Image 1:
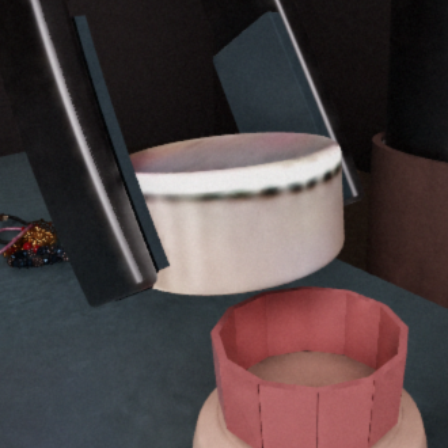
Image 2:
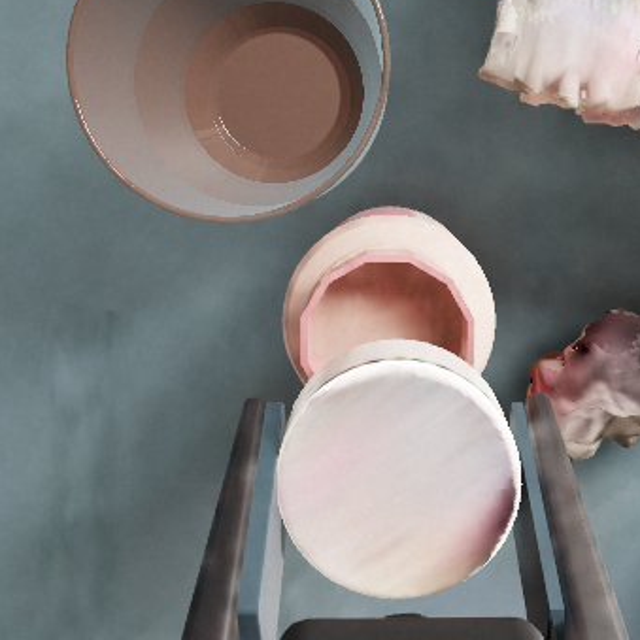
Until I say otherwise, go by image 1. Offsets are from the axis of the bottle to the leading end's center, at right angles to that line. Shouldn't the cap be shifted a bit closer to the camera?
Yes
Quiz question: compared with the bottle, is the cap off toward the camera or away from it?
Away from it
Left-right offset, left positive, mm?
13 mm
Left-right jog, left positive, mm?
-13 mm
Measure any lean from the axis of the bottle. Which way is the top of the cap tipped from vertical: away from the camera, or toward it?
away
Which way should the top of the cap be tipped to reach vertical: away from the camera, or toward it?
toward
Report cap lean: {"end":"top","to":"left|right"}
{"end":"top","to":"left"}
